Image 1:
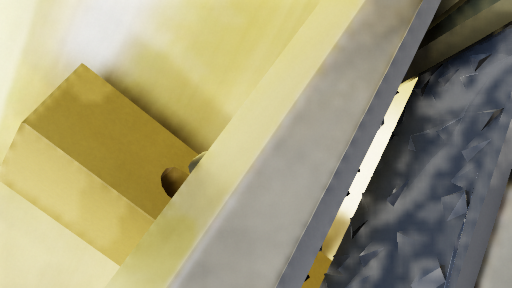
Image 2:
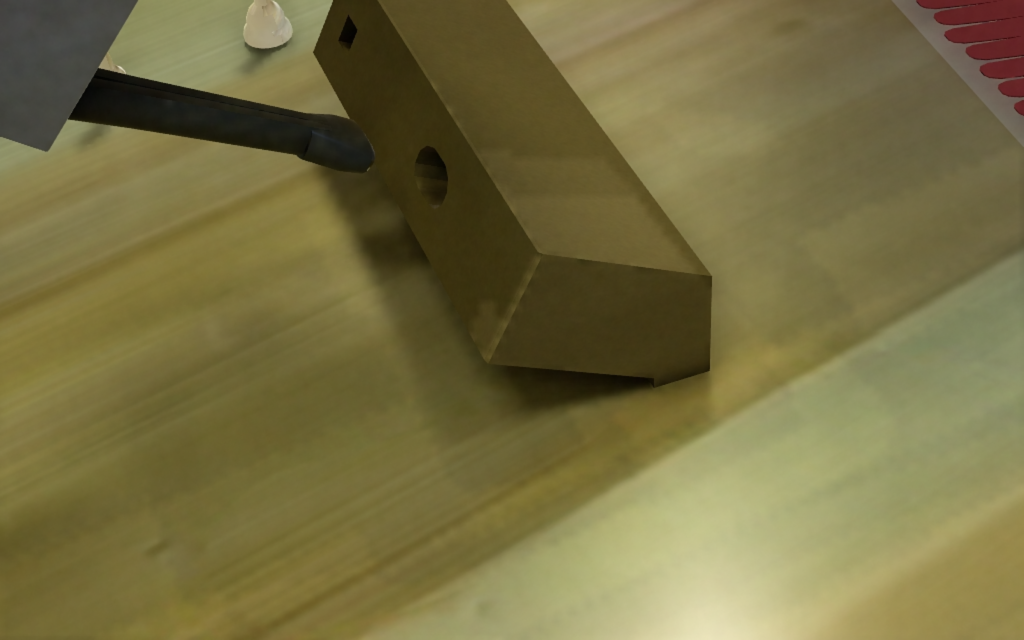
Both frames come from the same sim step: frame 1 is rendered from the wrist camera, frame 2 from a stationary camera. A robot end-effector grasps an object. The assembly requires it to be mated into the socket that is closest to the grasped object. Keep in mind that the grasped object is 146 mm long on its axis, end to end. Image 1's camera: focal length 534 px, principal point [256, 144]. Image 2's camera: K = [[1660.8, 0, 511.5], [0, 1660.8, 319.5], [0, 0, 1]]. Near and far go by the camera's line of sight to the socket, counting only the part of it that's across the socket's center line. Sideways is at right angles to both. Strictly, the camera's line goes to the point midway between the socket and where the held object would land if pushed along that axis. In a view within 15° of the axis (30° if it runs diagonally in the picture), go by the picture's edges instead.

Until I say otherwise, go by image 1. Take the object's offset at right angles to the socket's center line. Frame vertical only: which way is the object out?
Toward the bottom

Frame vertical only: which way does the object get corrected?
Toward the top

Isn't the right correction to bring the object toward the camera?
No
